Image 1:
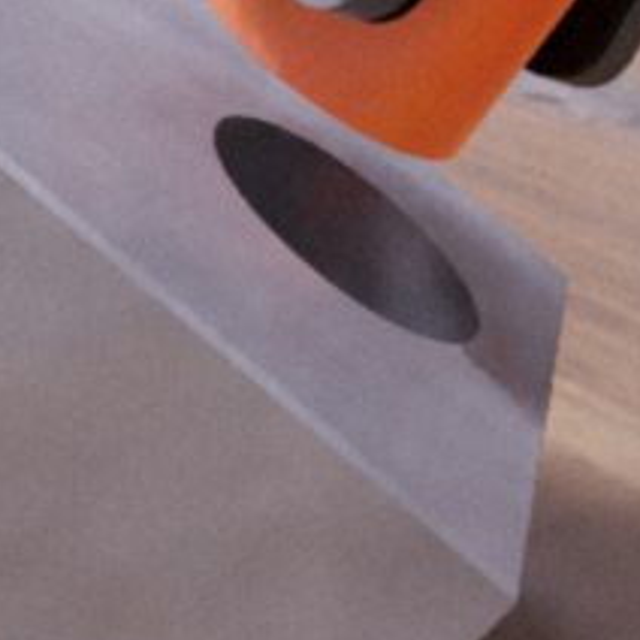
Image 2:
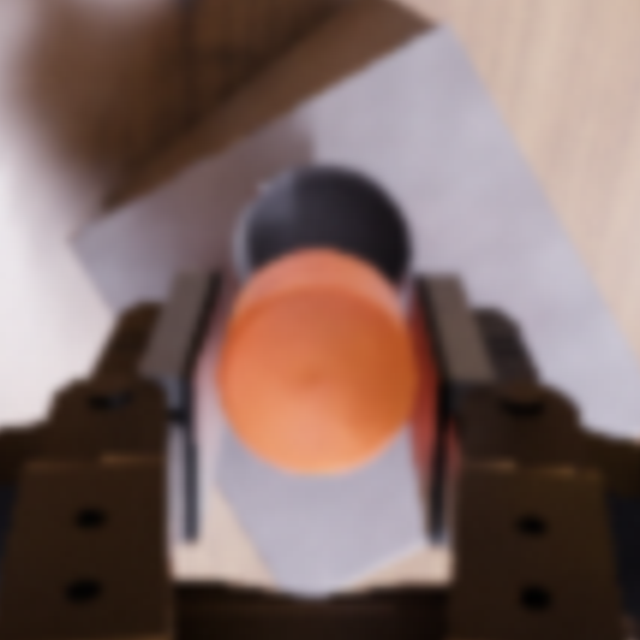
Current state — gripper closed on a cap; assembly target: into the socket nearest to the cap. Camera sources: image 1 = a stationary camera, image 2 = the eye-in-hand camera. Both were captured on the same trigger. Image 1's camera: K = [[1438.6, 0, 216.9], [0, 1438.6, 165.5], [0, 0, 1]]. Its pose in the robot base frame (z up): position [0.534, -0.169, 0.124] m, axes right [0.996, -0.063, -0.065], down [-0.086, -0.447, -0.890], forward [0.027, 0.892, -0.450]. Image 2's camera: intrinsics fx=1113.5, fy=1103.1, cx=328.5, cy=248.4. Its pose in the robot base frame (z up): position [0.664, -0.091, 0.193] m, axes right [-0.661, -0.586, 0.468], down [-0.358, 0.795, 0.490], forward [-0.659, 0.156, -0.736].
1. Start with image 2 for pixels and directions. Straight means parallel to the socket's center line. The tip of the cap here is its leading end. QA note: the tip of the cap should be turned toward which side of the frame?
Right
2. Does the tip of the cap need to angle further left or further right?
Further right
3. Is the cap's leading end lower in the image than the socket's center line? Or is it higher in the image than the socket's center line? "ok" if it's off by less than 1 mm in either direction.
lower
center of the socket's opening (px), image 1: x=348, y=224
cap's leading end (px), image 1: x=332, y=61
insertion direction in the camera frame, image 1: [-0.58, 0.74, 0.33]
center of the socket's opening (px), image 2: x=322, y=253
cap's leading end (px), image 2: x=318, y=337
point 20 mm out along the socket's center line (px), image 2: x=313, y=275
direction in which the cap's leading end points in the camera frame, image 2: [0.00, -0.16, 0.99]
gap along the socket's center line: 8.7 mm
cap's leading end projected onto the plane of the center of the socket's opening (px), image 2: x=321, y=325
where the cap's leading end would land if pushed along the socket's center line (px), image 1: x=273, y=136
